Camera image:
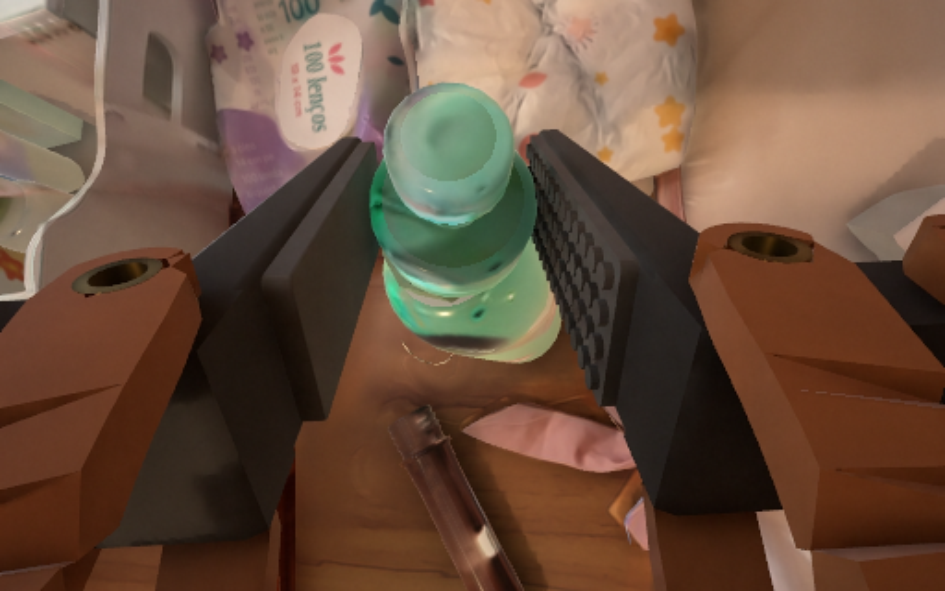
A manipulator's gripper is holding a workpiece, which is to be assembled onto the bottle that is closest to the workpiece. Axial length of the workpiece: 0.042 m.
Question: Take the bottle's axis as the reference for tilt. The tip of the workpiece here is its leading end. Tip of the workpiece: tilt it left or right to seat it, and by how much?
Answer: Right by 14°

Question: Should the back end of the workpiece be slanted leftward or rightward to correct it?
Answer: It should be slanted leftward.

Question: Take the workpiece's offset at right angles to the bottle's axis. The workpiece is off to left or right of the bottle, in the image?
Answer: Right
